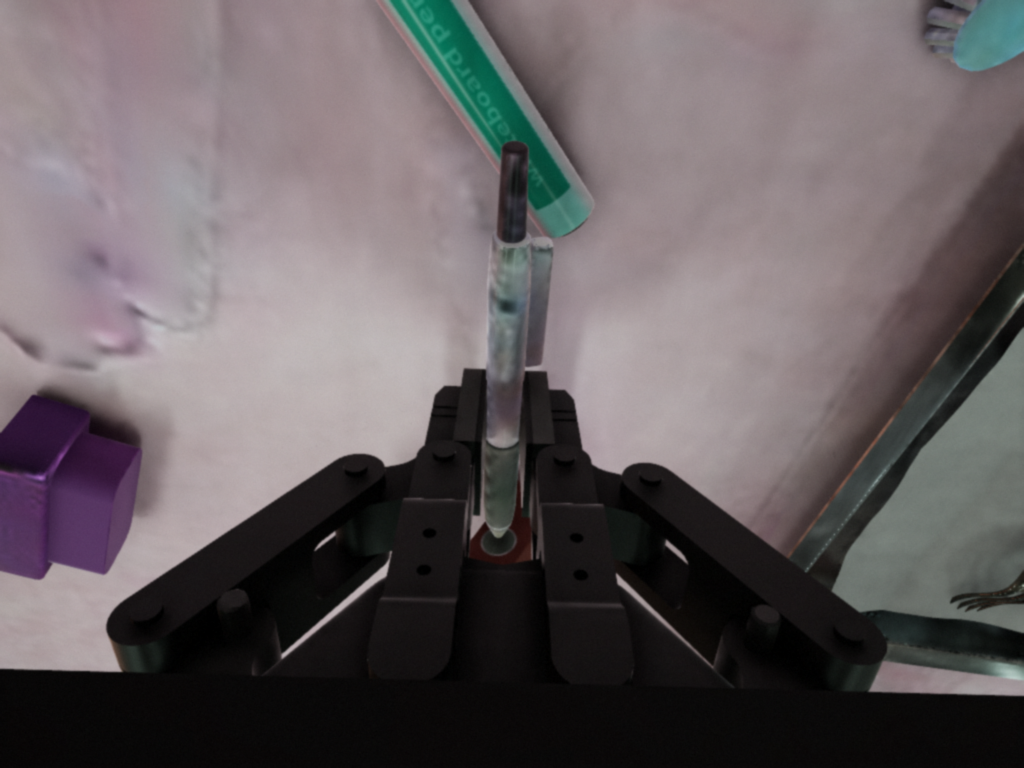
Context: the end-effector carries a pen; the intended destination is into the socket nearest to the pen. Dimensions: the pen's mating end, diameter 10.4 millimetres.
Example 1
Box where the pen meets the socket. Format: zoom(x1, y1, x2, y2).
zoom(420, 430, 580, 590)
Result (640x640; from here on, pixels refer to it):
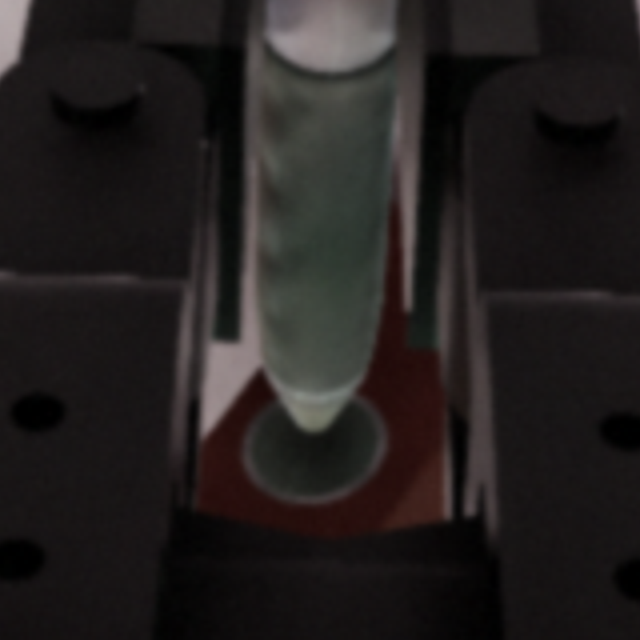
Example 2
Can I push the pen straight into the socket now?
No. Swing the pen's back end 7° left and 9° to the far side, pivoting on its leading end. Shift the pen 0.7 mm to the far side. Then slide it straight in.
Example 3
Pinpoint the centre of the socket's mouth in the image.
[314, 444]
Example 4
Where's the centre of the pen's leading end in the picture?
[313, 417]
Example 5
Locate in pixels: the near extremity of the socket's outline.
[325, 494]
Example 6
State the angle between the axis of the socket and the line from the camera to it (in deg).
39°
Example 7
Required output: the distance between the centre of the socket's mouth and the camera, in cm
25.3 cm
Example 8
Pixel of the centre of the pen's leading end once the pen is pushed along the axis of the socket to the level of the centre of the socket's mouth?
[319, 449]
